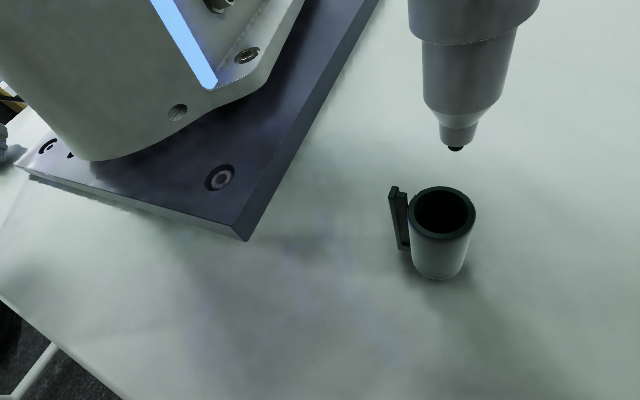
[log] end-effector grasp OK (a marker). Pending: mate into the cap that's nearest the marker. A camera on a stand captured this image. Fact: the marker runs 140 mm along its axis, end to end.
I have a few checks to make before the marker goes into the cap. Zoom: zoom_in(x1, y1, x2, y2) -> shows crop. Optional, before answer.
zoom_in(320, 0, 640, 320)
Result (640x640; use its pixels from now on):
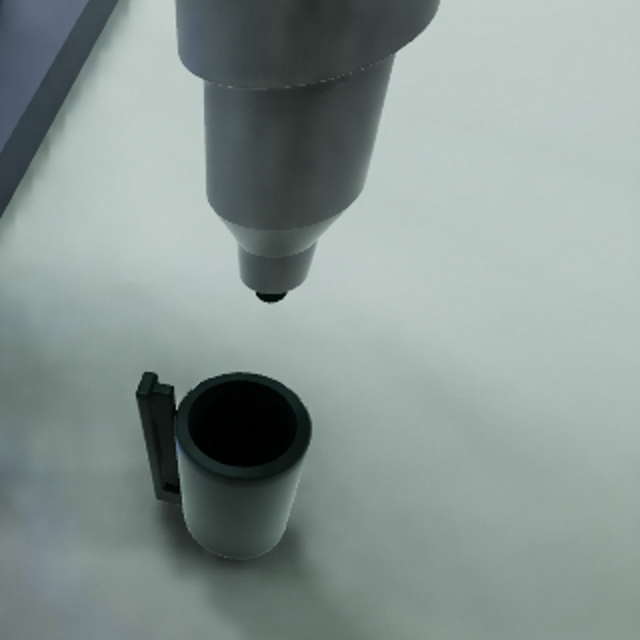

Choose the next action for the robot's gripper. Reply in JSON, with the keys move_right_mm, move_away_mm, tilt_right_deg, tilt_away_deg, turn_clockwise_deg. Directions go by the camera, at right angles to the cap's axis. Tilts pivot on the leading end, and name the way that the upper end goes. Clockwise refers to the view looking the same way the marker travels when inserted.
{"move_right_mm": -2.4, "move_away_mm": -6.9, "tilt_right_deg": 0, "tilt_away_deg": -1, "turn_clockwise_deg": 0}
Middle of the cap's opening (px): [240, 422]
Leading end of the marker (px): [270, 297]
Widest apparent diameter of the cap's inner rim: 110 px
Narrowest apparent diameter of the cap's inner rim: 87 px
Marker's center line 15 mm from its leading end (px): [281, 189]
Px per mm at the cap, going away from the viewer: 6.2
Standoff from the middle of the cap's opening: 17 mm
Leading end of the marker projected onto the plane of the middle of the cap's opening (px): [262, 381]
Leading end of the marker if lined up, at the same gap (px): [244, 343]
